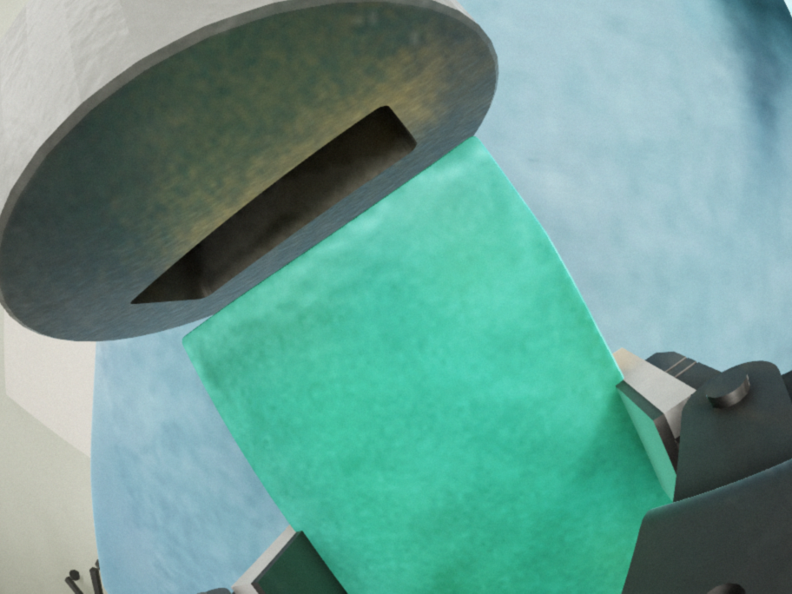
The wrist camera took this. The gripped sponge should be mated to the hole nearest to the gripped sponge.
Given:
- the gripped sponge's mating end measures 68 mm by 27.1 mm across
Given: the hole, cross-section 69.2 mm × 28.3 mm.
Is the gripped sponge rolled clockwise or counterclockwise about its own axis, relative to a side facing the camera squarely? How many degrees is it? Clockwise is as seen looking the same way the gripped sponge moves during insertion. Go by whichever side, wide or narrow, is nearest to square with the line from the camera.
16.4° counterclockwise
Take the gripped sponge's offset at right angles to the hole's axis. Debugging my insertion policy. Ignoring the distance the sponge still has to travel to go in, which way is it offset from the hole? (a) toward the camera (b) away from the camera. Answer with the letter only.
a
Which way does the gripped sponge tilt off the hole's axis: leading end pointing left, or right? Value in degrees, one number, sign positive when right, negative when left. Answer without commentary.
-0.8
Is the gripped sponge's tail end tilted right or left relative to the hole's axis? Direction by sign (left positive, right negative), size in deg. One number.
-0.8
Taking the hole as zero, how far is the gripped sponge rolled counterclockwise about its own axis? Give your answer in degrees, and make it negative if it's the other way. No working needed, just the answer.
-1.2
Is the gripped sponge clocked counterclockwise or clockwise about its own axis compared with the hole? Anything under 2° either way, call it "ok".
ok
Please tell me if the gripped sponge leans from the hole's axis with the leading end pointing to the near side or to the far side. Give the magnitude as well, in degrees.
0.7° to the near side
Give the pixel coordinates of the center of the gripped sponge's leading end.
(333, 245)
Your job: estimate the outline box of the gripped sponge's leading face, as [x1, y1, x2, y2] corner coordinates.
[176, 126, 482, 334]
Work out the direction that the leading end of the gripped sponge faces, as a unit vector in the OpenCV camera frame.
[-0.51, -0.85, 0.16]
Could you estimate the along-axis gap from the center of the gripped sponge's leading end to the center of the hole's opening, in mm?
12
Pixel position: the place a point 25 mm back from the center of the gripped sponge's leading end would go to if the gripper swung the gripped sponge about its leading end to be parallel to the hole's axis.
(397, 358)
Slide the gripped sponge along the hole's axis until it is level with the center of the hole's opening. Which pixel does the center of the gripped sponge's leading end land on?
(304, 194)
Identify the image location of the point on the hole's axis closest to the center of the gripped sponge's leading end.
(297, 272)
